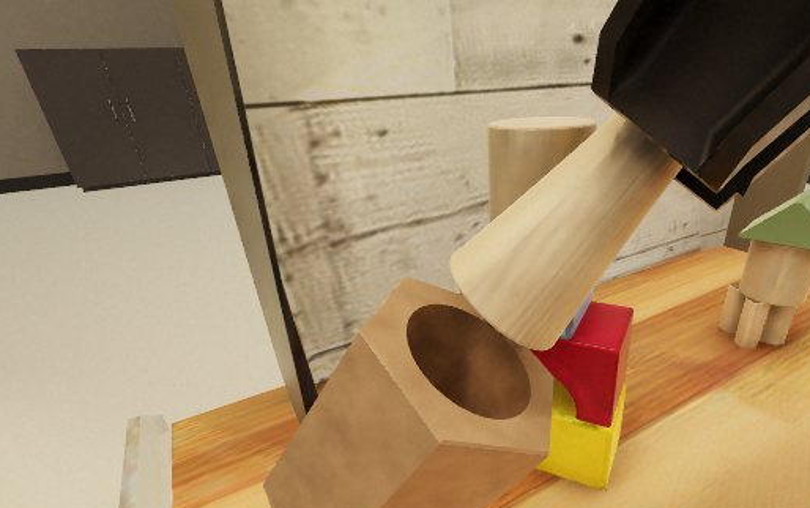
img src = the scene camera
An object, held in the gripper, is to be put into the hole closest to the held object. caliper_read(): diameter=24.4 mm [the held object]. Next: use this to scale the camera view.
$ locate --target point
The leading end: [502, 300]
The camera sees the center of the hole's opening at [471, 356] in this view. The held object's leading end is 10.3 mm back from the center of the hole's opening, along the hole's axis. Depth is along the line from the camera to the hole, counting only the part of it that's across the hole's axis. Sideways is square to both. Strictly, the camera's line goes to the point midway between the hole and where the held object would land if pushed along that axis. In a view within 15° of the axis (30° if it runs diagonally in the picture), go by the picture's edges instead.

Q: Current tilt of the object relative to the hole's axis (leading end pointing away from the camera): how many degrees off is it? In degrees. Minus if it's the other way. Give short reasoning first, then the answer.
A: If it were straight, the object would be seen about 64° from end-on
It's seen about 70° from end-on
Its back end leans 70 - 64 = 6° away from the camera, so its leading end points towards the camera
Answer: -6
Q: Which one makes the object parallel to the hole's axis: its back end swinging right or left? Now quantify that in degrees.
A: left, 3 degrees
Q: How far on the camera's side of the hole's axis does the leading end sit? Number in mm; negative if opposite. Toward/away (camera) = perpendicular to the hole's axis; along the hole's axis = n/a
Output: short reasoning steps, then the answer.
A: Leading end at [502, 300], hole at [471, 356]
Gap along the axis ≈ 10.3 mm
Pushed straight in, it lands at [471, 337]
Its miss has a component of 14.6 px away from the camera
Scale that way ≈ 2.88 px/mm
Offset = 14.6 / 2.88 = 5.1 mm
Answer: -5.1
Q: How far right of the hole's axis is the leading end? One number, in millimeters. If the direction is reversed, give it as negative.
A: -2.3
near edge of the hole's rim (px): [442, 394]
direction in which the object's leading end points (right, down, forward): [-0.61, 0.68, 0.41]
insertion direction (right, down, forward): [-0.54, 0.68, 0.49]
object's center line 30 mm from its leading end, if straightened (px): [617, 160]
